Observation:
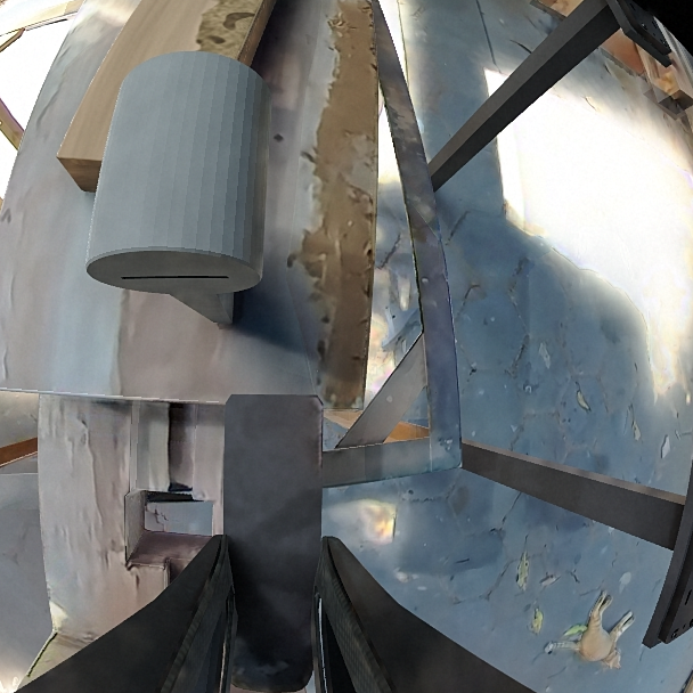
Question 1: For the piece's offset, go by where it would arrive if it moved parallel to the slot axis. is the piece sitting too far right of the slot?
yes

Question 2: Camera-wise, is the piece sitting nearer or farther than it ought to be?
farther

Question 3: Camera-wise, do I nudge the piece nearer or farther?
nearer

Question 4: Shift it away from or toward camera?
Toward
